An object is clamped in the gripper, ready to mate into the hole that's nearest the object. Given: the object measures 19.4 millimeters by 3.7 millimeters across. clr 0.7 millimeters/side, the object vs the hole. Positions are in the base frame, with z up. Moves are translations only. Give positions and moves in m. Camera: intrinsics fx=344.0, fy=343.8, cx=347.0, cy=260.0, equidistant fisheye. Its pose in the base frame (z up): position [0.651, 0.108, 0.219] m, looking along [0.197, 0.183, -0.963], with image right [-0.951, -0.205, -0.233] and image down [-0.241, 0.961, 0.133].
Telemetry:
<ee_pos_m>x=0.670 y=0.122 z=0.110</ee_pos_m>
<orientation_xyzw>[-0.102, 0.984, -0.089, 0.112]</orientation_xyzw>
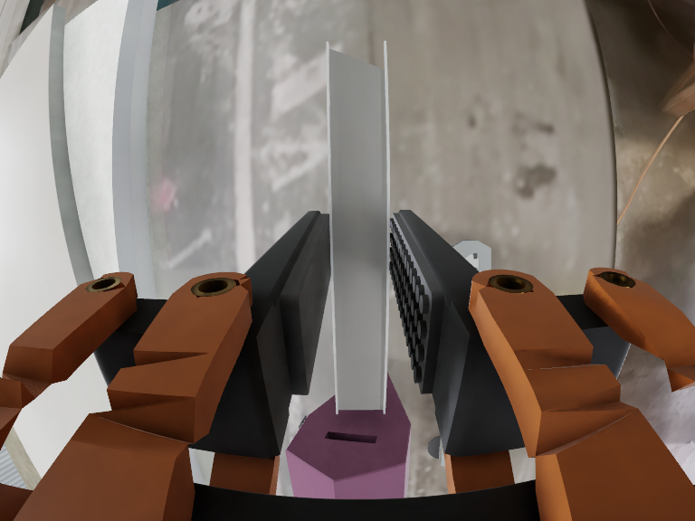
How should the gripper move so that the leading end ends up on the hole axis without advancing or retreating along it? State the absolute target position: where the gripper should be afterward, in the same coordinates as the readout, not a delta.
x=0.673 y=0.123 z=0.115
